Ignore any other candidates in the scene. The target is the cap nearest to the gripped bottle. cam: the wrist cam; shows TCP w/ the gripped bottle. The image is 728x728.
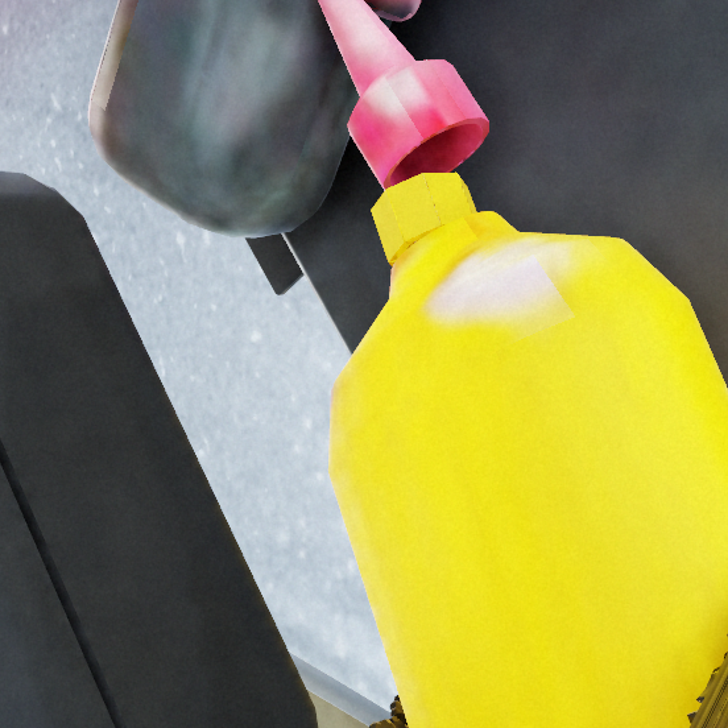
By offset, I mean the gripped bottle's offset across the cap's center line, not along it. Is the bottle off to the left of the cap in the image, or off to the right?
It's off to the left.
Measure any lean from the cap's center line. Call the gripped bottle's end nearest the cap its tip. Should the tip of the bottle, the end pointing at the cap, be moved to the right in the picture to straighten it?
No
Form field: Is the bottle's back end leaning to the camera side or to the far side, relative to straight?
The back end leans 10° to the camera side.
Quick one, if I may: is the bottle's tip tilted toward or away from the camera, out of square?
Away
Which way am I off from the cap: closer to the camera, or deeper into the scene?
Closer to the camera.
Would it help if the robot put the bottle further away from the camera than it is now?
Yes
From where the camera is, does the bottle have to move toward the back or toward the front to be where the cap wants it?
back
